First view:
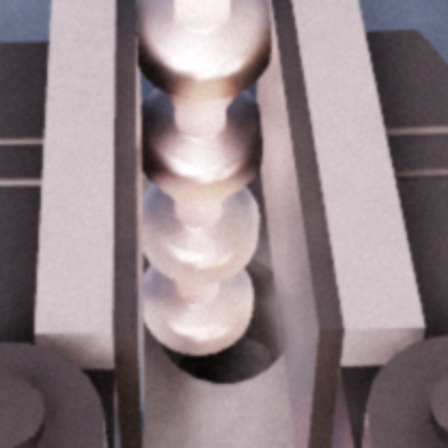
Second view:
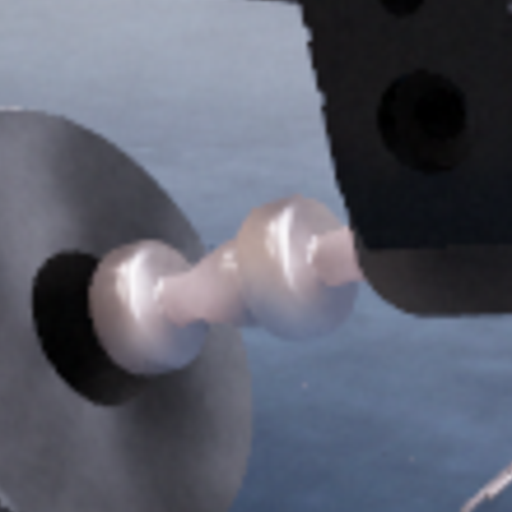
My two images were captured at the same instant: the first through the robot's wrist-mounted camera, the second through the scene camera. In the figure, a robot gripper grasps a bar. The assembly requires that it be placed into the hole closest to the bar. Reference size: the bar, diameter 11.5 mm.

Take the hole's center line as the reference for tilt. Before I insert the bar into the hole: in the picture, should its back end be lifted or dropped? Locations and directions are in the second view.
Lifted
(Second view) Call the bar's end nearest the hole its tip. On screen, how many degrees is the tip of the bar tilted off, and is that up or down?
9°, up
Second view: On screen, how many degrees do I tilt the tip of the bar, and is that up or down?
9°, down
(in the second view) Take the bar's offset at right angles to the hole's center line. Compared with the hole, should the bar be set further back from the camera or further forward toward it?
Further forward
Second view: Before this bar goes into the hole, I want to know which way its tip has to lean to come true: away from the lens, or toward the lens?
Toward the lens
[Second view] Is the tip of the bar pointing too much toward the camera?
No
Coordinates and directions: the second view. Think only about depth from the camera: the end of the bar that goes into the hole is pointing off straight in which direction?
Away from the camera
